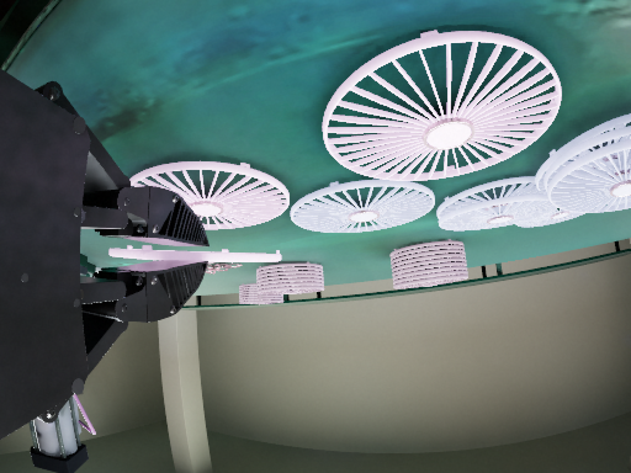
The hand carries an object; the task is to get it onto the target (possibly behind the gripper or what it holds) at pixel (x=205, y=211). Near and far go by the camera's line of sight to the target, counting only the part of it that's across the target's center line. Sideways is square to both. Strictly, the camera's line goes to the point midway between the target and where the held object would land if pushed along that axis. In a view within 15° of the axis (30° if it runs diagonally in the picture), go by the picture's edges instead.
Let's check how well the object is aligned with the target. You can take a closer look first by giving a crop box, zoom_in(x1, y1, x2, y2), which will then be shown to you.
zoom_in(30, 120, 290, 380)
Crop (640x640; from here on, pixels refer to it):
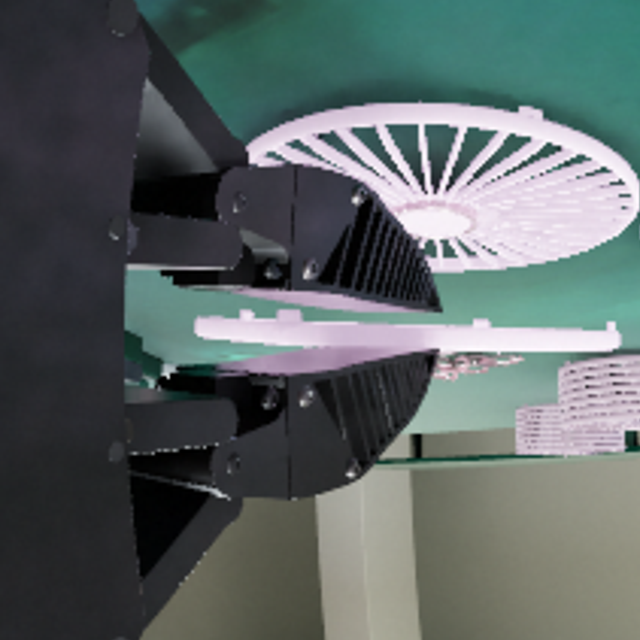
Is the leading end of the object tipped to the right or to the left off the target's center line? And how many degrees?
right, 1°
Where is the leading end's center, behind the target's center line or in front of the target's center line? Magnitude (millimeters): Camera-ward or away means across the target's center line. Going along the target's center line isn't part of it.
Hard to tell from this view: somewhere between 2.0 mm in front and 11.0 mm behind. I'd look again from closer, or from another side.
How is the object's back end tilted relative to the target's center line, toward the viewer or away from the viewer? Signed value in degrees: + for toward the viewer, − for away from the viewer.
-12
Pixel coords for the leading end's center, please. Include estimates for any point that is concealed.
(407, 316)
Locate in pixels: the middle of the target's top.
(432, 225)
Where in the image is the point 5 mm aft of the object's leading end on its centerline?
(407, 331)
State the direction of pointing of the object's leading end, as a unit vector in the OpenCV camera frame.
[0.02, -1.00, 0.06]
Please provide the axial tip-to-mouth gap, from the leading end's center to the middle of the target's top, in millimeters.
30.6 mm
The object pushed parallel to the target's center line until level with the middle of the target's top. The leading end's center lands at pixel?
(410, 228)
